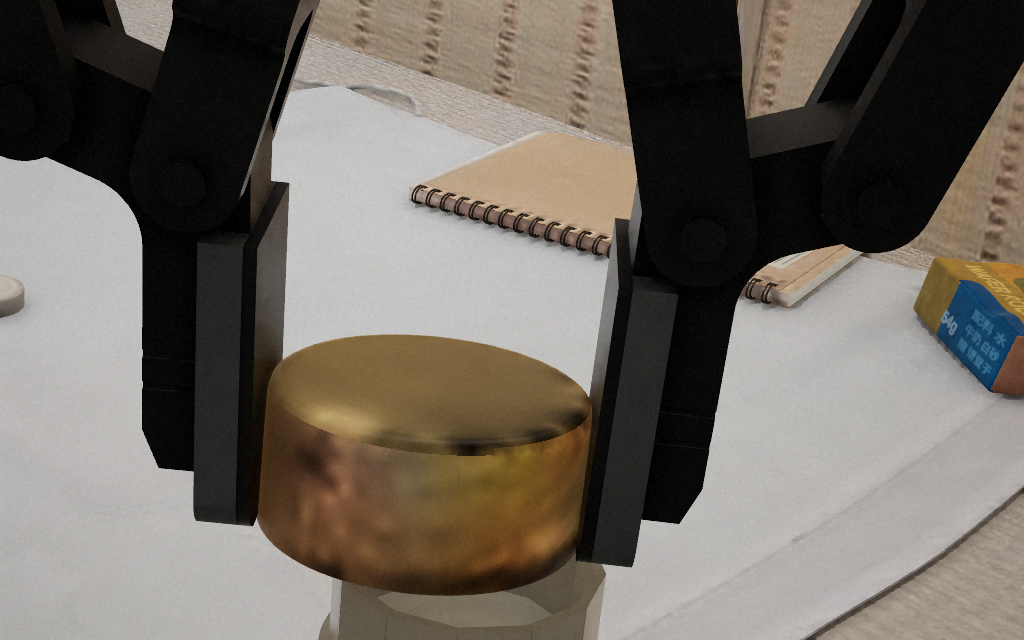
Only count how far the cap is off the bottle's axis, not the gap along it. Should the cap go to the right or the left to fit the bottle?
It should go to the right.

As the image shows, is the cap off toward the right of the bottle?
No

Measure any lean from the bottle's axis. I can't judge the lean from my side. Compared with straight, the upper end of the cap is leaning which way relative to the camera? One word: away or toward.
away

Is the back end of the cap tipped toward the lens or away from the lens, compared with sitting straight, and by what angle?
Away from the lens, 5°

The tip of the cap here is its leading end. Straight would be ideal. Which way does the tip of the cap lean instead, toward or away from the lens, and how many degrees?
Toward the lens, 5°

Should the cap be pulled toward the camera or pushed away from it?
pushed

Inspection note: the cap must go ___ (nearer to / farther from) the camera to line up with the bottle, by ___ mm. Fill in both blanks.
Farther from, 2 mm

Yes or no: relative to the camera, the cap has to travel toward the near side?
No
